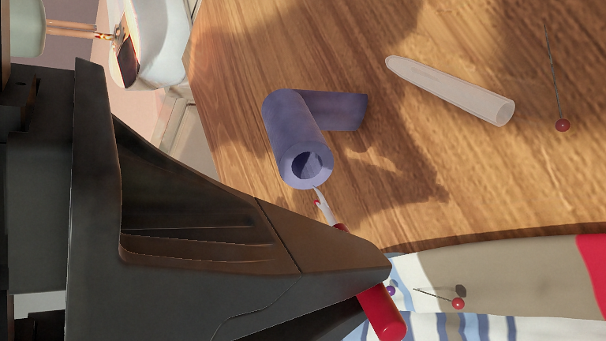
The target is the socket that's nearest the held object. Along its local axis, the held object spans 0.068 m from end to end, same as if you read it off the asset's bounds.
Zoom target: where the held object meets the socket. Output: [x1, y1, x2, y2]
[250, 140, 370, 260]
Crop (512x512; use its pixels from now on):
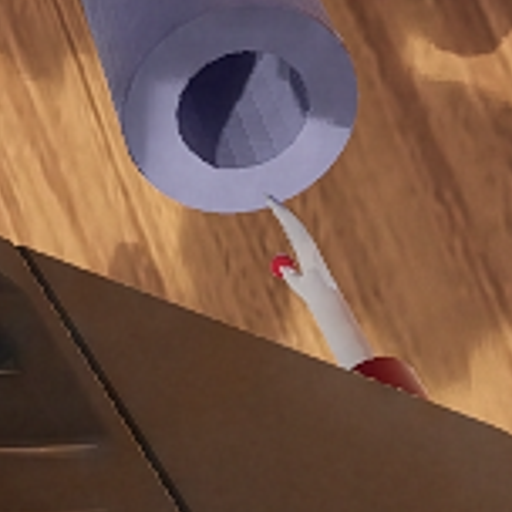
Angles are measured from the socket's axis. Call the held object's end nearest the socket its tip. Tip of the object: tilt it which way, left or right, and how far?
3° to the right
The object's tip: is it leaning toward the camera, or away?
away
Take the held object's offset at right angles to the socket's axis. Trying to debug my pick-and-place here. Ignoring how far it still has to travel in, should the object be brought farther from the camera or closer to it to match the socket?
Farther
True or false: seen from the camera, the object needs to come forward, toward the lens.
False
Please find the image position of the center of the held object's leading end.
(269, 194)
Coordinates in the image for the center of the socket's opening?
(242, 112)
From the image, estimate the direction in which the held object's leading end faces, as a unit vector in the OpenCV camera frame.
[-0.23, -0.44, 0.87]
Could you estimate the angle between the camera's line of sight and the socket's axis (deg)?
32 degrees
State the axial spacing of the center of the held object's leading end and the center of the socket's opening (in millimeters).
14 mm
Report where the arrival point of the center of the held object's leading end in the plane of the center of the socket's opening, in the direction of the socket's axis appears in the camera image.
(233, 106)
